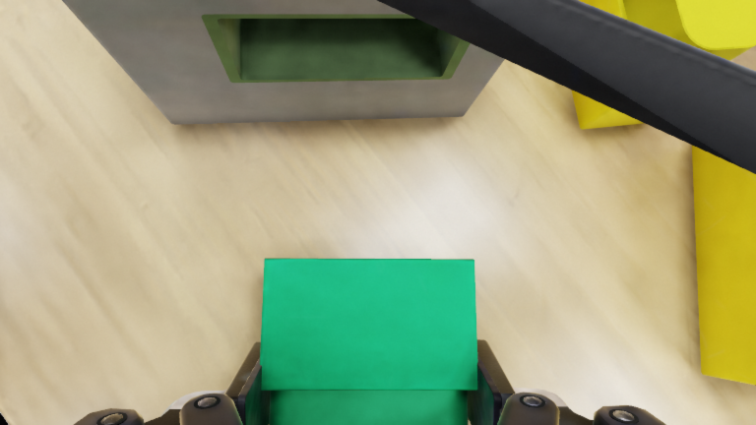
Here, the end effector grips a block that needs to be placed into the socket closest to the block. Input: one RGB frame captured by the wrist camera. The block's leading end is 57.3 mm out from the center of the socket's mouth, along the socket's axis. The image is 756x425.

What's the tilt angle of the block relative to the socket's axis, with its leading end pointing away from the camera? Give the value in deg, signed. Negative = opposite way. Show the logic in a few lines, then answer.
If it were straight, the block would be seen about 86° from end-on
It's seen about 87° from end-on
Its tail end leans 87 - 86 = 1° farther from the camera, so its leading end points closer to the camera
Answer: -1

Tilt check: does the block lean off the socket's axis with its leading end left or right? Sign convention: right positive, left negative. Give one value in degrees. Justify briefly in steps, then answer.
Leading end at [369, 261]
30 mm back along its center line: [369, 355]
If it were straight, that would be at [376, 355]
The difference has a component of 6.9 px left
At about 3.12 px/mm, that's 6.9 / 3.12 = 2.2 mm
Its tail end leans asin(2.2 / 30) = 4° that way, so its leading end points right
Answer: 4

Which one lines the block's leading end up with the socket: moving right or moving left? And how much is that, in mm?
left, 3.1 mm

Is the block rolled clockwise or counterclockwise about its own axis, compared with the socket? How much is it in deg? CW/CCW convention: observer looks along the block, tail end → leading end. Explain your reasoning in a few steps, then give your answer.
Across its leading end, its midline runs from [274, 261] to [464, 262]
Matched to the socket, that would run from [272, 260] to [462, 262]
So it's rolled about 5° counterclockwise
Answer: counterclockwise, 5 deg

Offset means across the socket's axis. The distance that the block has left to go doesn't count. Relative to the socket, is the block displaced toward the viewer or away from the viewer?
Away from the viewer
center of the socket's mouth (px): [345, 52]
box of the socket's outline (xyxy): [216, 18, 471, 80]
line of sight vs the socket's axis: 60 deg
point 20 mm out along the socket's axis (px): [349, 118]
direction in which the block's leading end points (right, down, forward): [0.00, -0.99, 0.17]
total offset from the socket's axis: 32.9 mm
